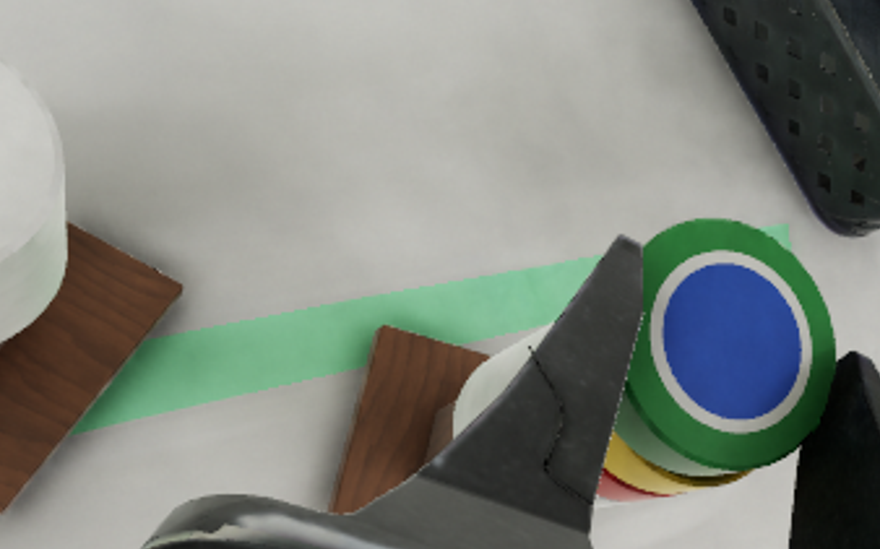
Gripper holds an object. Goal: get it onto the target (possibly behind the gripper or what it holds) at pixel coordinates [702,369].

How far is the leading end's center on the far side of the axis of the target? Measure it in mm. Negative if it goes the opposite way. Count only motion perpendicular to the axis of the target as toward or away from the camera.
-2
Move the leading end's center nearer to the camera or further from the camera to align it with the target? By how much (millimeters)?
2 mm further
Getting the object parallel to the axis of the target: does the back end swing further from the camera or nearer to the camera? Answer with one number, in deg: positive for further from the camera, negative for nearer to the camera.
7
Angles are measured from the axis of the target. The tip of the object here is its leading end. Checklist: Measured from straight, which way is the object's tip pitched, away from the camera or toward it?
The tip is pitched 7° away from the camera.
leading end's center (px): [697, 355]
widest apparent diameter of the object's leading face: 239 px
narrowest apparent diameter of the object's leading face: 208 px
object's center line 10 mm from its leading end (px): [725, 344]
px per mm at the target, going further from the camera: 4.6
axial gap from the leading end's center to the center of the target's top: 3 mm
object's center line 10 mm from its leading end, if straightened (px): [731, 342]
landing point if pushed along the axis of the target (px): [687, 359]
